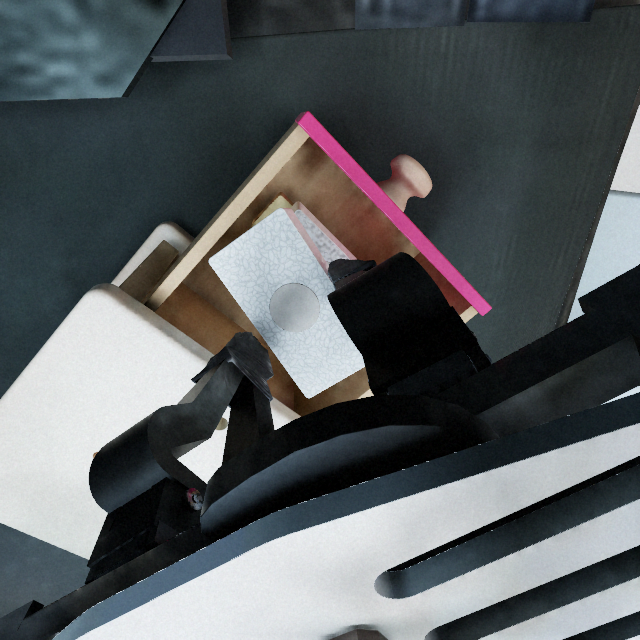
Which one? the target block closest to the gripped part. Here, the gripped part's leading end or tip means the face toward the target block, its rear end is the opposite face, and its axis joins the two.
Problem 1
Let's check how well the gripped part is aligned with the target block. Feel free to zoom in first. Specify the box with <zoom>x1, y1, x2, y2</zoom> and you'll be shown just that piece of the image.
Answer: <zoom>170, 100, 460, 390</zoom>
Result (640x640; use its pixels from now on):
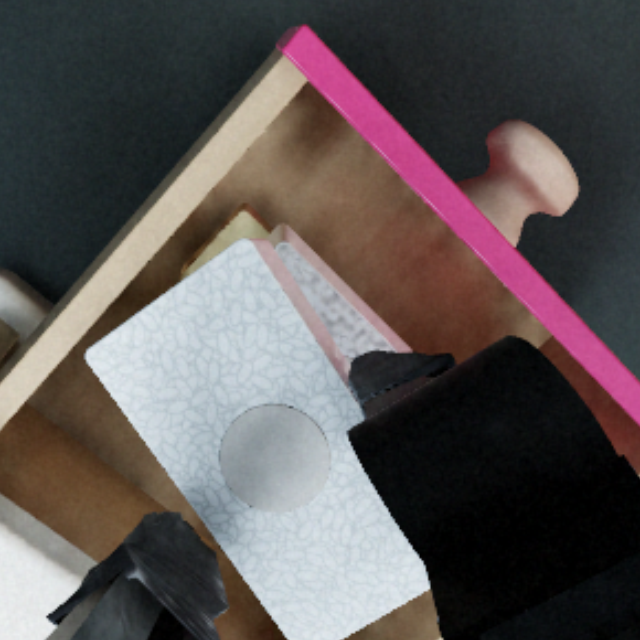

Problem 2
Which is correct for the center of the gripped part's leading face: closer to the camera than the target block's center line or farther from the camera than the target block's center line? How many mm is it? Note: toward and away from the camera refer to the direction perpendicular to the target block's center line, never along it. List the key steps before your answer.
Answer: Leading end at (290, 437), target block at (336, 397)
Gap along the axis ≈ 34.3 mm
Pushed straight on, it lands at (287, 377)
Its miss has a component of 25.6 px closer to the camera
Scale that way ≈ 3.95 px/mm
Offset = 25.6 / 3.95 = 6.5 mm
Final answer: Closer, 6.5 mm

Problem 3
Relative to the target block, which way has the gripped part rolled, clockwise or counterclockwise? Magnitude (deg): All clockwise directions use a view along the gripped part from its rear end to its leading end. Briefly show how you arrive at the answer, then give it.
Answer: Across its leading end, its midline runs from (189, 288) to (384, 576)
Matched to the target block, that would run from (164, 310) to (409, 558)
So it's rolled about 11° clockwise
Final answer: Clockwise, 11°

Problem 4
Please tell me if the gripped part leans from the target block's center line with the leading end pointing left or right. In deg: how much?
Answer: Right, 7°

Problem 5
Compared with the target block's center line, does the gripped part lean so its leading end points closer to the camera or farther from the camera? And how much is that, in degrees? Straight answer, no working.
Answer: Farther, 13°

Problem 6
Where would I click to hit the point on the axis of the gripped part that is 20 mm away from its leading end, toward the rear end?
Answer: (276, 460)

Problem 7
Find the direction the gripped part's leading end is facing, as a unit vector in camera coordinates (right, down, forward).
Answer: [0.08, -0.26, 0.96]

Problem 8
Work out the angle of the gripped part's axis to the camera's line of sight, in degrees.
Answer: 14°
